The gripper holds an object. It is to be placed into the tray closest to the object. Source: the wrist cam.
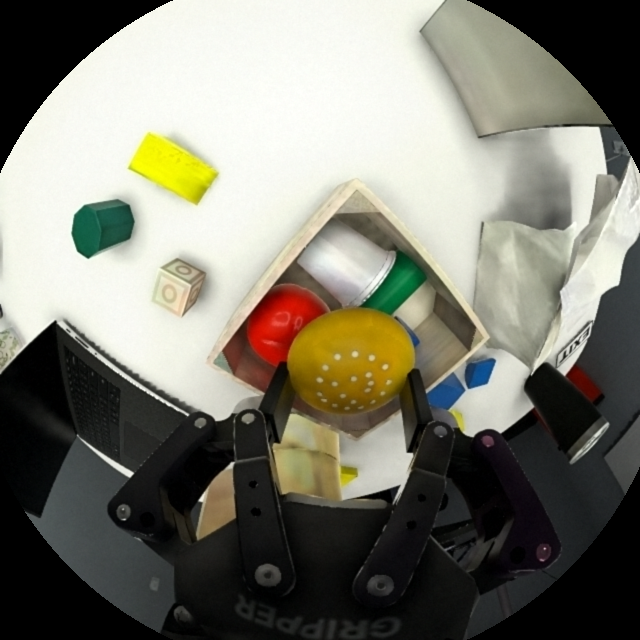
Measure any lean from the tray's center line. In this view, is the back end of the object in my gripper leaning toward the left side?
Yes
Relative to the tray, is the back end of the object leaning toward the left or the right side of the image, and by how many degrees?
Toward the left side, 2 degrees
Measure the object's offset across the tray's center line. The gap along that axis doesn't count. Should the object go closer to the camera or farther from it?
Farther
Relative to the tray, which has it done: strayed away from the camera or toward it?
toward
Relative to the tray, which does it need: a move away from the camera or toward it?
away
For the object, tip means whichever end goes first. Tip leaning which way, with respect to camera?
Toward the camera.
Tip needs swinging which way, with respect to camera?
Away from the camera.
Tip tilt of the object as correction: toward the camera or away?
As correction, the tip should be tilted 4° away from the camera.
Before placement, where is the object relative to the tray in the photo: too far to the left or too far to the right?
It's too far to the left.
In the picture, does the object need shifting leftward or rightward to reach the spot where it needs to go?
It needs shifting rightward.
